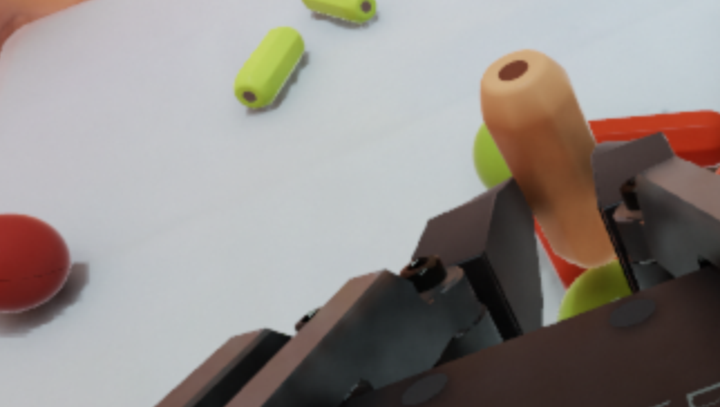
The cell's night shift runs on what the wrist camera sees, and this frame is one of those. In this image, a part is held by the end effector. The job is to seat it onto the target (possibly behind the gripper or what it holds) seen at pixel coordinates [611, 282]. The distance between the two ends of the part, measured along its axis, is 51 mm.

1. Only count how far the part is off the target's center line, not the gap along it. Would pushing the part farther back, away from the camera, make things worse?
Yes
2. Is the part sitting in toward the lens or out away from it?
out
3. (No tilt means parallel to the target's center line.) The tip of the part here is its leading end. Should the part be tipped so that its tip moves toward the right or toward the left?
Its tip should move toward the left.
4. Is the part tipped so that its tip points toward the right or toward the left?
Its tip points toward the right.
